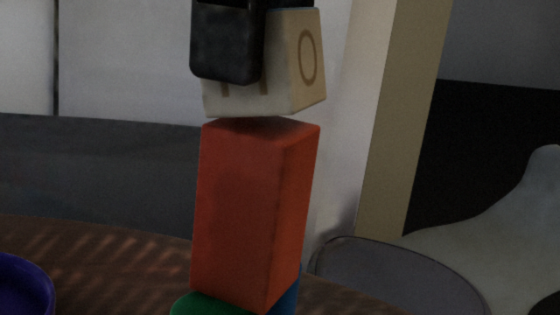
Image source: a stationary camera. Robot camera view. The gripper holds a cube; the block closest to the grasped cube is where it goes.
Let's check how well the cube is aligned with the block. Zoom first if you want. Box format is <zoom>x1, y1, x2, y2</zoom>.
<zoom>140, 0, 380, 240</zoom>
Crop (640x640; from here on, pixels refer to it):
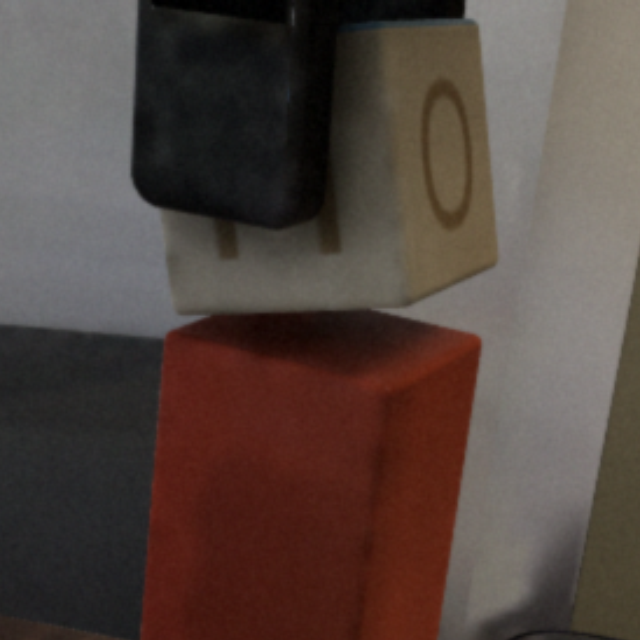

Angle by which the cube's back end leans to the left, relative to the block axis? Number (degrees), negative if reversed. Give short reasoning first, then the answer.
Bottom at (342, 291)
10 mm back along its center line: (333, 208)
If it were straight, that would be at (351, 210)
The difference has a component of 18.6 px to the left
At about 8.39 px/mm, that's 18.6 / 8.39 = 2.2 mm
Its back end leans asin(2.2 / 10) = 13° that way, so its bottom points to the right
=> 13

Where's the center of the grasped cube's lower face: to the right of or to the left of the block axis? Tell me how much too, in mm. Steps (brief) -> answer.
Bottom at (342, 291), block at (330, 331)
Gap along the axis ≈ 4.8 mm
Pushed straight on, it lands at (337, 329)
Its miss has a component of 7.3 px to the right
Scale that way ≈ 8.24 px/mm
Offset = 7.3 / 8.24 = 0.9 mm
=> right, 0.9 mm

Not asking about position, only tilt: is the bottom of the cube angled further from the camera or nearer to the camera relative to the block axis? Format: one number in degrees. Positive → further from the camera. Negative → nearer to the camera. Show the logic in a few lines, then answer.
If it were straight, the cube would be seen about 76° from end-on
It's seen about 82° from end-on
Its back end leans 82 - 76 = 6° further from the camera, so its bottom points nearer to the camera
=> -6

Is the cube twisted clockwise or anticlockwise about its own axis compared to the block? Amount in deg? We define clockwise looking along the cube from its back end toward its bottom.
anticlockwise, 1°
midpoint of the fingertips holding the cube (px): (300, 194)
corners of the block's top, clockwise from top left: (159, 328), (280, 284), (487, 334), (390, 389)
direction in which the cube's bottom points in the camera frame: [0.10, 0.97, 0.22]
